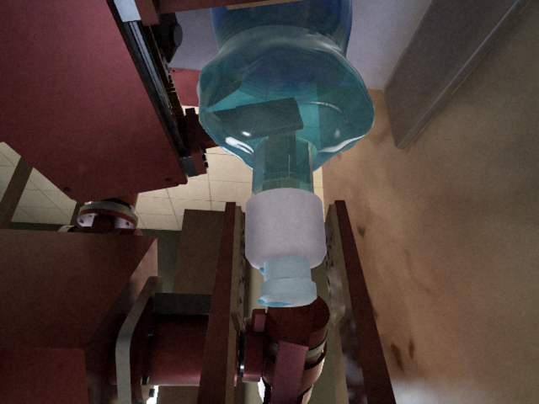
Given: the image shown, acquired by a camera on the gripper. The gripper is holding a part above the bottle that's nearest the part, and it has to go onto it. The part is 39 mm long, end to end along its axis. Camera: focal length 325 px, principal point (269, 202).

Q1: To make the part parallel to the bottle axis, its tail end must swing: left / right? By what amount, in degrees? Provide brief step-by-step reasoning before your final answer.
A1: Leading end at (283, 207)
30 mm back along its center line: (286, 281)
If it were straight, that would be at (284, 281)
The difference has a component of 2.1 px right
At about 2.77 px/mm, that's 2.1 / 2.77 = 0.8 mm
Its tail end leans asin(0.8 / 30) = 2° that way, so its leading end points left
Answer: left, 2°

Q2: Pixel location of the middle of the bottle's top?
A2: (283, 193)

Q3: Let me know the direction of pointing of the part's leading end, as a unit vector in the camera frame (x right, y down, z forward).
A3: [-0.02, -0.89, 0.46]

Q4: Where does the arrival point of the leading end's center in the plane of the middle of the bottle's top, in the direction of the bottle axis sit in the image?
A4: (283, 195)
